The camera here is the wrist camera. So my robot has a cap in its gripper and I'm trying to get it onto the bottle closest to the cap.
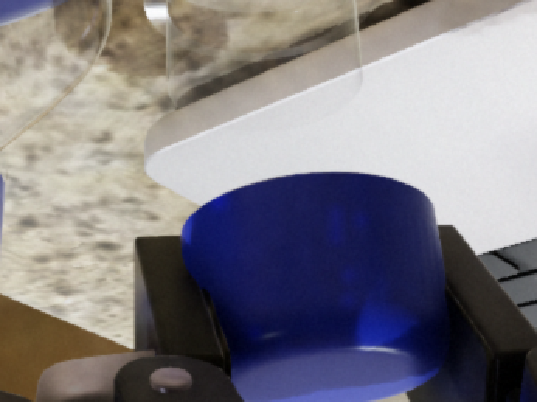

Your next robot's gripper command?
Swing the cap's rear end 3 deg to the left, pivoting on its leading end. Shift the cap 4 mm to the left and 2 mm toward the viewer. Then guide it straight on.
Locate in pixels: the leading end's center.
(305, 225)
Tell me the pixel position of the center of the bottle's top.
(264, 84)
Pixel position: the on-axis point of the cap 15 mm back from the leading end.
(320, 340)
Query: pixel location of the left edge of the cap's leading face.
(181, 237)
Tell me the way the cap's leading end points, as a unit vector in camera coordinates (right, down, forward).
[-0.03, -0.88, 0.47]
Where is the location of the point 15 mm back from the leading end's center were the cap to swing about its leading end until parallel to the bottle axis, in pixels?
(313, 340)
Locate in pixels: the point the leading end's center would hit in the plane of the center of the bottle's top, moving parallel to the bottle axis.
(296, 90)
